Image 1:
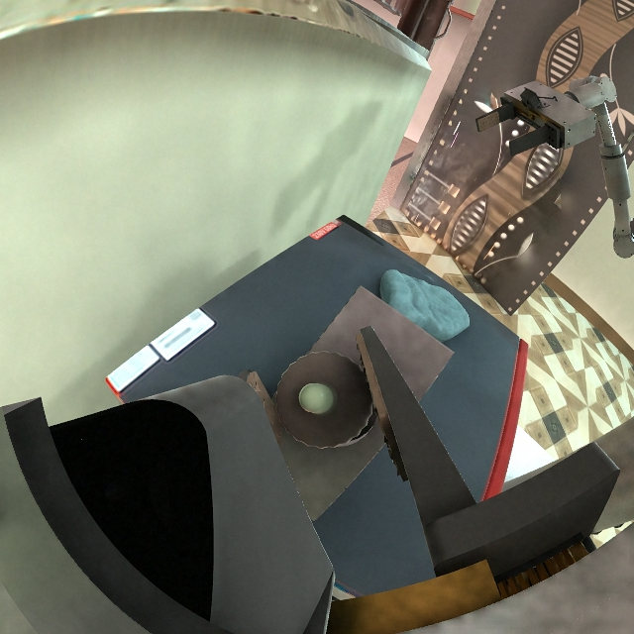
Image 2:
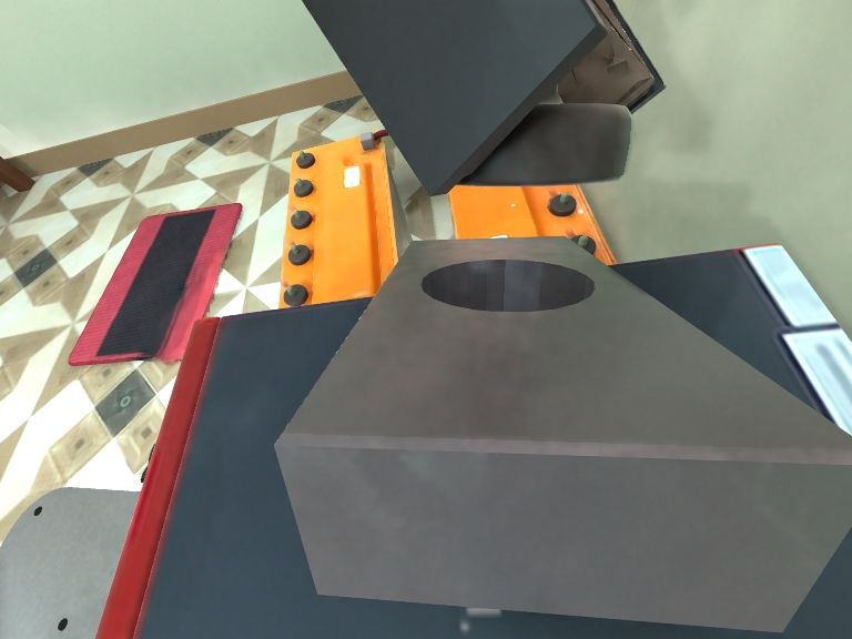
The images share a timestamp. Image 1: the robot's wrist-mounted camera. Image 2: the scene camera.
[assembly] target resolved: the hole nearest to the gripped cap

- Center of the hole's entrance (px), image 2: x=503, y=280
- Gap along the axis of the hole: 20.8 mm
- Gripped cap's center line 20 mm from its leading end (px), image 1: x=314, y=398
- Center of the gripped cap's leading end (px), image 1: x=326, y=400
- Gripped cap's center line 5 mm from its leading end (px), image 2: x=522, y=149
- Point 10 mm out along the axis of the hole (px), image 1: x=332, y=406

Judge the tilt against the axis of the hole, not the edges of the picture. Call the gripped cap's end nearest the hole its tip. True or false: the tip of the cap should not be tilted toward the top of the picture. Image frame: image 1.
False

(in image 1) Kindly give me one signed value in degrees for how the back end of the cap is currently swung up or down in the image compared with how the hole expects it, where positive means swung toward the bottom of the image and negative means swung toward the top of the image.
-2°
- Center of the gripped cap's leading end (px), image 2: x=520, y=178
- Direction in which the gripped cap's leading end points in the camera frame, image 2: [0.03, 0.90, 0.43]

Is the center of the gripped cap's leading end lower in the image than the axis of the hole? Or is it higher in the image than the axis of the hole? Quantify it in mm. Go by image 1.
Higher, 2.8 mm

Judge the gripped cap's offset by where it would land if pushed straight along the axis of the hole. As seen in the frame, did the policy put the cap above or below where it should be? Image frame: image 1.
Above
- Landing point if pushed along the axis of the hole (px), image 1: x=335, y=399
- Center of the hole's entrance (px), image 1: x=336, y=405
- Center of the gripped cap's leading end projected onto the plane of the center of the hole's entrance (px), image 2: x=514, y=282

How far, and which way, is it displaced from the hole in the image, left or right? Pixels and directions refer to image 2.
2.3 mm right

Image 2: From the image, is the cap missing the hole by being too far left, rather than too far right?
No
